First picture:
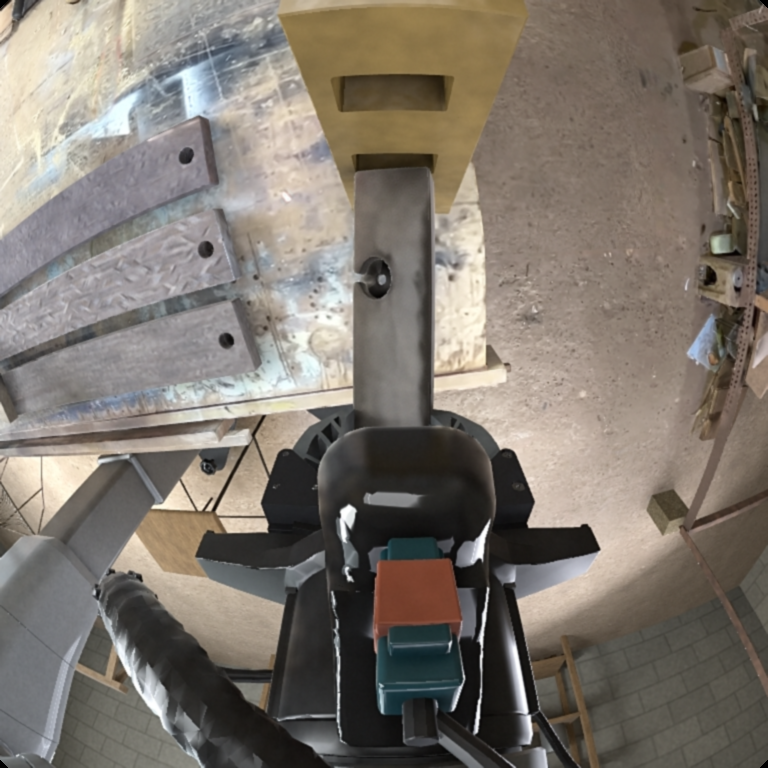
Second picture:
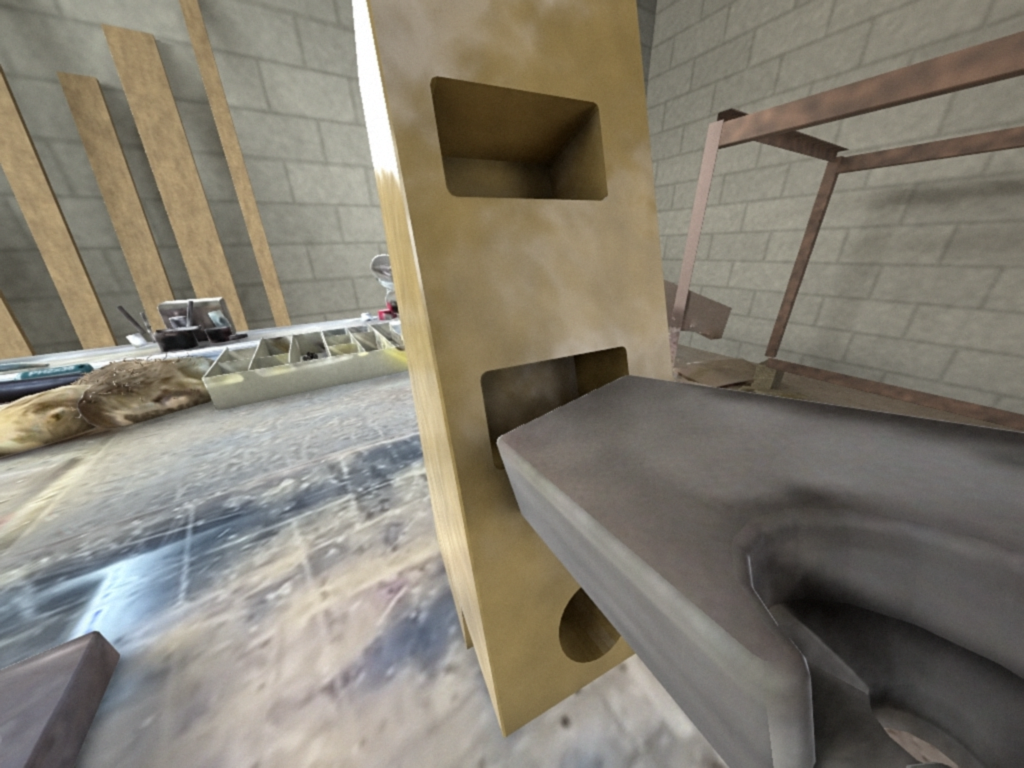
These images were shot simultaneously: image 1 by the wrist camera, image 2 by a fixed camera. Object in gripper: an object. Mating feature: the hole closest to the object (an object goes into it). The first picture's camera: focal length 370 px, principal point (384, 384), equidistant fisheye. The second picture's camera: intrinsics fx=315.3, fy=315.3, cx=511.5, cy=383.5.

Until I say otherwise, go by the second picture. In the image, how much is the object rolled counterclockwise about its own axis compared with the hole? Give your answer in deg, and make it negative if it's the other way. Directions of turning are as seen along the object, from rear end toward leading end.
12
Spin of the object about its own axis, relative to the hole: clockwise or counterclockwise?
Counterclockwise
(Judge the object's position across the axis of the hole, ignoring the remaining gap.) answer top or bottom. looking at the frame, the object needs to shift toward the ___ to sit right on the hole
top
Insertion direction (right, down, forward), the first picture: [0.00, -0.99, -0.12]
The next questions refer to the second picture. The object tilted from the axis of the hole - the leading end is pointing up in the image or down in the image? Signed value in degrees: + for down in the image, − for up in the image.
-3
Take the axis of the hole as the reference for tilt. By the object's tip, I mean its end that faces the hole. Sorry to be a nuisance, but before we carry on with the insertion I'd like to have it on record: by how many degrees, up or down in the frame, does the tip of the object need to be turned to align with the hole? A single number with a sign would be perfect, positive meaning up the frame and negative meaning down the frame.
-3°
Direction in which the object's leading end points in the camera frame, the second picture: [-0.39, -0.12, 0.91]
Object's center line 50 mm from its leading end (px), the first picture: (394, 258)
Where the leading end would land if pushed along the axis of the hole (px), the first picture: (394, 171)
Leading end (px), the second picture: (572, 440)
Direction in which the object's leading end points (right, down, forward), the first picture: [0.00, -0.98, -0.18]
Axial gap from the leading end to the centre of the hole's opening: 1.3 mm
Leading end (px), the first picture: (394, 173)
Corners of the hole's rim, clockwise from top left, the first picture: (350, 154), (438, 154), (434, 173), (355, 174)
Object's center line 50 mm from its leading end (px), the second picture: (813, 559)
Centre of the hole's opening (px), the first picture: (394, 163)
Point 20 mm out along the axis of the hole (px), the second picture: (618, 414)
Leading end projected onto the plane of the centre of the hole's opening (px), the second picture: (569, 439)
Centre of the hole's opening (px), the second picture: (565, 403)
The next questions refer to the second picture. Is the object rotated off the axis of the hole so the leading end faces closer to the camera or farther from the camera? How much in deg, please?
Closer, 2°
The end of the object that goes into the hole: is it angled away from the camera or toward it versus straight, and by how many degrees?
Toward the camera, 2°
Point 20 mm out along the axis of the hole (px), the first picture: (394, 196)
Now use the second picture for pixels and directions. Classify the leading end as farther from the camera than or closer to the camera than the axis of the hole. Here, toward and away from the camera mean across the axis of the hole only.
Farther
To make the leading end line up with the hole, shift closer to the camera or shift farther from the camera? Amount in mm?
Closer, 4.2 mm
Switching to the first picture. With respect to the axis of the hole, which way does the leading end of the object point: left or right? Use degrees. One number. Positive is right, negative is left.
0
